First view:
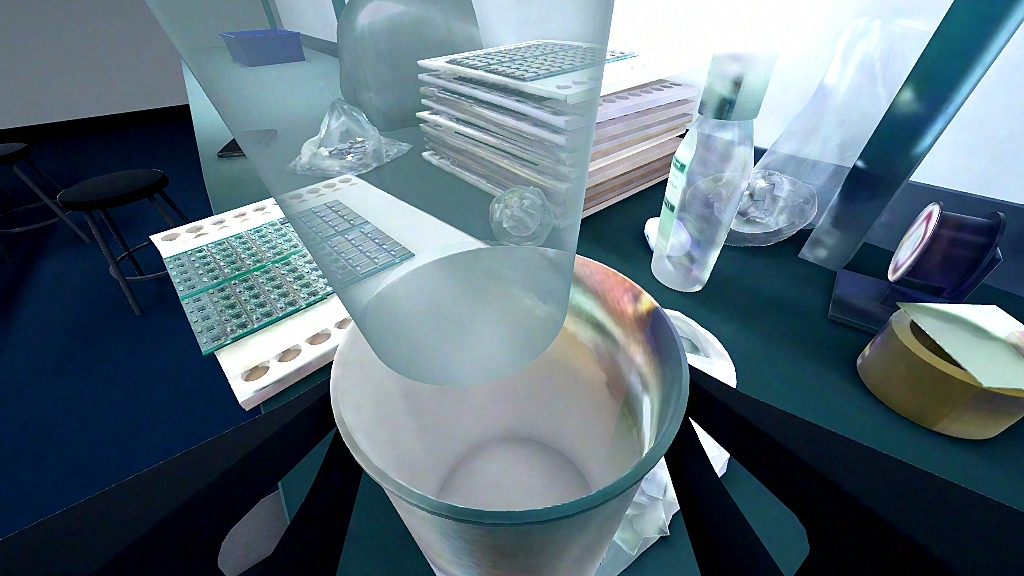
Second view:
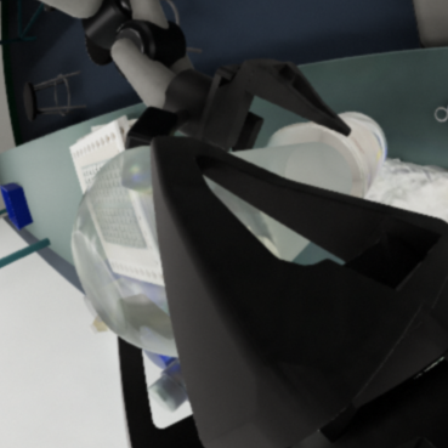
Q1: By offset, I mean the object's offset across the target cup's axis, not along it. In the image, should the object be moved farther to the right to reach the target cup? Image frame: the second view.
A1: No
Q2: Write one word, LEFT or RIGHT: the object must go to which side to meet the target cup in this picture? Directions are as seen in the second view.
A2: LEFT
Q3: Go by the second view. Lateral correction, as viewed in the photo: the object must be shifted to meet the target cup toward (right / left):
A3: Left
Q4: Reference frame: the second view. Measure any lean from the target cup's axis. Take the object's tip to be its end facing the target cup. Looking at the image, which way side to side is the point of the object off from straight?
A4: Right
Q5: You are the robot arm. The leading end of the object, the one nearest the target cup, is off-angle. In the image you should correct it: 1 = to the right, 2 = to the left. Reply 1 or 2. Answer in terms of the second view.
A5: 2
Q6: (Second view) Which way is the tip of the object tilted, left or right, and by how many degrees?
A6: Right, 3.3 degrees
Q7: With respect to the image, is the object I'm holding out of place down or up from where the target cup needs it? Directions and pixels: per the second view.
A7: up
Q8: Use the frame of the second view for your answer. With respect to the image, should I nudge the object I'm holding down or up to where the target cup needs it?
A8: down
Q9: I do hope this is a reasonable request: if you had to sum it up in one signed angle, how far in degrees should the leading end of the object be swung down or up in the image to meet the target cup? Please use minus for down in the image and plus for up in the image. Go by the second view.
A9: +4.0°
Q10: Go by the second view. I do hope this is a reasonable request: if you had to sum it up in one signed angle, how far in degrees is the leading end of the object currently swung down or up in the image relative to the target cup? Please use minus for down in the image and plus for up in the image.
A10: -4.0°
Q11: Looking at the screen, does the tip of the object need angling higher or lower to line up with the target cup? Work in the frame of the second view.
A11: Higher
